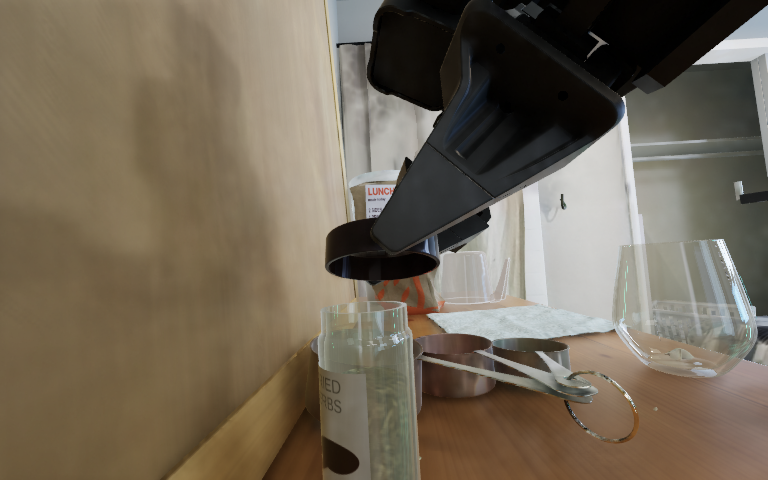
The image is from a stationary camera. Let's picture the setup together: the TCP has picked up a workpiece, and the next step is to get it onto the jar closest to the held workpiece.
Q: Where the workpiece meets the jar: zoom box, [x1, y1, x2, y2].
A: [250, 190, 510, 450]
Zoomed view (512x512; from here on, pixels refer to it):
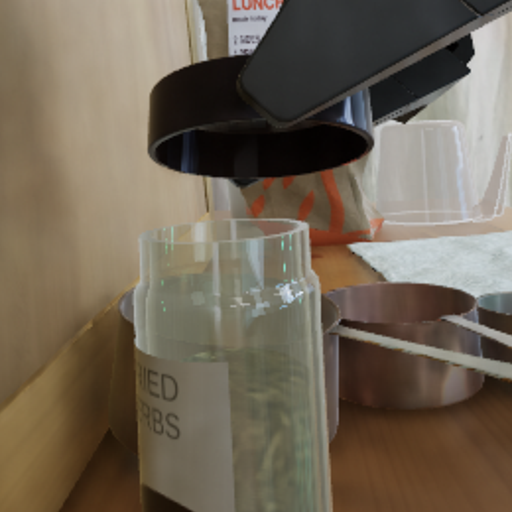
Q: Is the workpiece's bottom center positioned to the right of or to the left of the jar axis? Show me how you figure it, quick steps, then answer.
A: Bottom at (261,153), jar at (224,229)
Gap along the axis ≈ 16.8 mm
Pushed straight on, it lands at (266,240)
Its miss has a component of 40.8 px to the right
Scale that way ≈ 4.78 px/mm
Offset = 40.8 / 4.78 = 8.5 mm
Final answer: Right
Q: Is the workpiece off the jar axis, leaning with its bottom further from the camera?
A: No
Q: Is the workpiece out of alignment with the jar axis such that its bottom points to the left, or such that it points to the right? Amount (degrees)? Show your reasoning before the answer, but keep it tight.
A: Bottom at (261,153)
10 mm back along its center line: (259,105)
If it were straight, that would be at (258,102)
The difference has a component of 1.2 px to the right
At about 5.01 px/mm, that's 1.2 / 5.01 = 0.2 mm
Its top leans asin(0.2 / 10) = 1° that way, so its bottom points to the left
Final answer: 1° left
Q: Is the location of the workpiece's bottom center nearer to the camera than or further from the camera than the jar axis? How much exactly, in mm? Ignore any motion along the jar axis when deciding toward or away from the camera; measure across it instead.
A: Can't tell exactly from this view: somewhere between 29.0 mm nearer and 15.0 mm nearer. I'd look again from closer, or from another side.
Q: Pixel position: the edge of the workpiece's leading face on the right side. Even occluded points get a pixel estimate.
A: (372,150)
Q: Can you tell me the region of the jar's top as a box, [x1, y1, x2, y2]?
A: [139, 218, 309, 243]
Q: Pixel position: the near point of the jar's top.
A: (222,242)
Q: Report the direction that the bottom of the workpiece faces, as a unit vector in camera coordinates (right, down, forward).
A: [0.04, 0.94, -0.35]
